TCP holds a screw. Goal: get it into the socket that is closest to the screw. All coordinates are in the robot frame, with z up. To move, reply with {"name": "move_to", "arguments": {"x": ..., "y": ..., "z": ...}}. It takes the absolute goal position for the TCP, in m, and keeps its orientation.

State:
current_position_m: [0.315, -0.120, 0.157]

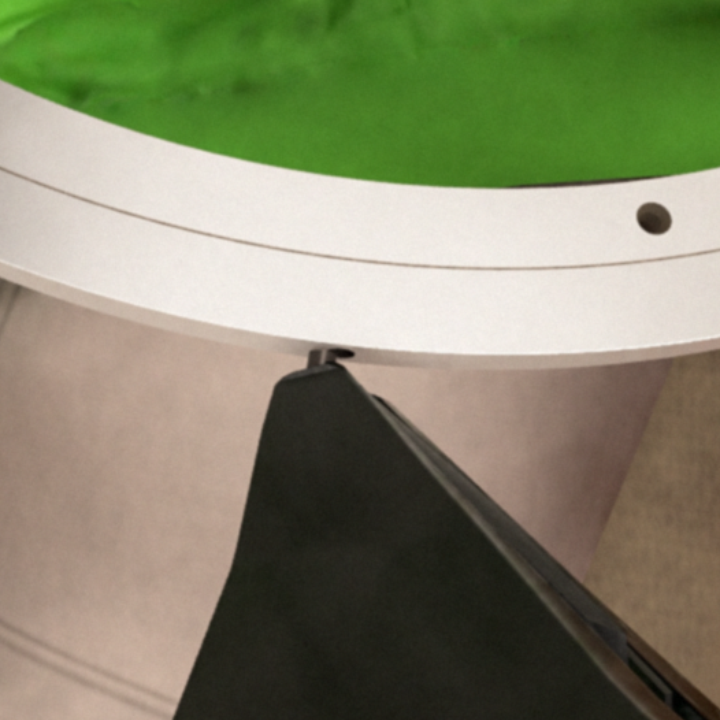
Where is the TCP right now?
[0.315, -0.120, 0.157]
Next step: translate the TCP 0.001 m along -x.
{"name": "move_to", "arguments": {"x": 0.314, "y": -0.120, "z": 0.157}}
